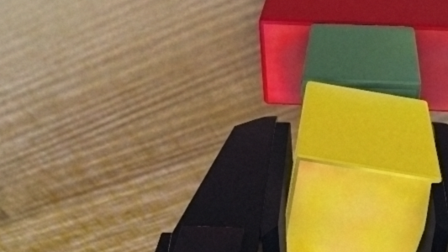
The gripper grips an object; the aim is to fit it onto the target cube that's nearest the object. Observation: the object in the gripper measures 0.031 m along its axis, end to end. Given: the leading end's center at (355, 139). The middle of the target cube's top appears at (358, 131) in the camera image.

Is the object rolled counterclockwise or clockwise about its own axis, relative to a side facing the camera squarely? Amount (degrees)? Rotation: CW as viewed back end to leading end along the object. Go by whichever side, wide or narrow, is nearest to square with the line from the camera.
clockwise, 10.9°
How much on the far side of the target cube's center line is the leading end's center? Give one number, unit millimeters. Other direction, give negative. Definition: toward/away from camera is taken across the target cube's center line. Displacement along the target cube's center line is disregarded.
-0.5
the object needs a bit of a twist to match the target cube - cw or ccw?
ccw
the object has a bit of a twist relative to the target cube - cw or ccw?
cw
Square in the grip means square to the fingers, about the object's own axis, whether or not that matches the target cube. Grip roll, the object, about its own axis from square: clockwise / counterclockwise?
clockwise
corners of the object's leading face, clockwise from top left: (307, 79), (427, 99), (398, 193), (291, 175)
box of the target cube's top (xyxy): [300, 79, 422, 176]
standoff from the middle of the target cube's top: 4.2 mm
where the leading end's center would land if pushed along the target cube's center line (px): (356, 129)
